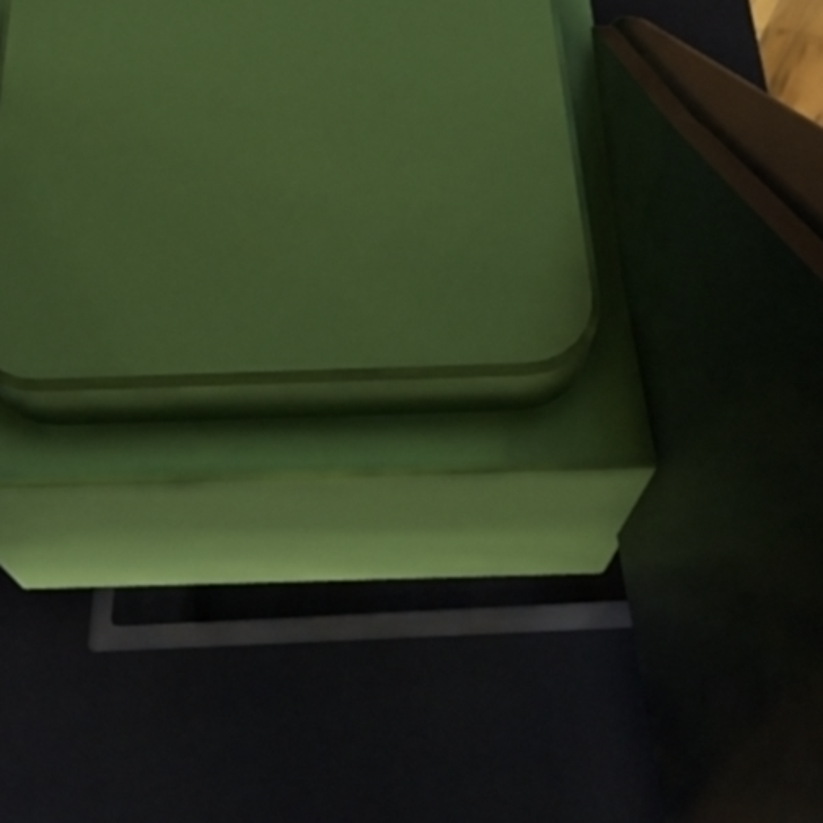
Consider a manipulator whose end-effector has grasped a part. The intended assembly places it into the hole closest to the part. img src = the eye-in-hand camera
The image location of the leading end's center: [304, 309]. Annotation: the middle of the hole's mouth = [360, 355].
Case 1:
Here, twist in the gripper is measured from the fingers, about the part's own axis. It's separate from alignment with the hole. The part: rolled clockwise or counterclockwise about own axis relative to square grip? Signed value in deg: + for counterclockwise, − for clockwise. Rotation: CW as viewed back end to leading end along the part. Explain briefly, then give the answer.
Across its leading end, its midline runs from [42, 318] to [569, 300]
Square in the fingers, that would run from [43, 310] to [570, 308]
So it's rolled about 2° counterclockwise
Answer: 2
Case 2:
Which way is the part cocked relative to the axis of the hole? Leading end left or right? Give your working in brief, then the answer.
Leading end at [304, 309]
20 mm back along its center line: [284, 143]
If it were straight, that would be at [177, 141]
The difference has a component of 103.9 px right
At about 19.61 px/mm, that's 103.9 / 19.61 = 5.3 mm
Its back end leans asin(5.3 / 20) = 15° that way, so its leading end points left
Answer: Left
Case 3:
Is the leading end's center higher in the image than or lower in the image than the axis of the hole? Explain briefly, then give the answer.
Leading end at [304, 309], hole at [360, 355]
Gap along the axis ≈ 15.7 mm
Pushed straight in, it lands at [374, 402]
Its miss has a component of 48.2 px down in the image
Scale that way ≈ 13.44 px/mm
Offset = 48.2 / 13.44 = 3.6 mm
Answer: Lower
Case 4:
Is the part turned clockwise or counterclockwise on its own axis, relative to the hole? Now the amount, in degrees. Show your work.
Across its leading end, its midline runs from [42, 318] to [569, 300]
Matched to the hole, that would run from [43, 309] to [570, 309]
So it's rolled about 2° counterclockwise
Answer: Counterclockwise, 2°
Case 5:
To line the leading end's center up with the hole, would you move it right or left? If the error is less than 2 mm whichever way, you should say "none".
none
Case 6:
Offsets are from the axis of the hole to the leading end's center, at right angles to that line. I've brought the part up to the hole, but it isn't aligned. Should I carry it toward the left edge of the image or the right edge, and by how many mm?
The left edge, 0.9 mm
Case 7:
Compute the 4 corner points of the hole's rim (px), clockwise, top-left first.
[152, 176], [588, 110], [643, 599], [108, 627]
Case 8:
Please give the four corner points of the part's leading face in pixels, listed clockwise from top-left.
[62, 98], [540, 78], [606, 573], [17, 590]
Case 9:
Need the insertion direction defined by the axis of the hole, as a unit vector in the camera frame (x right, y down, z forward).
[0.32, 0.54, 0.78]
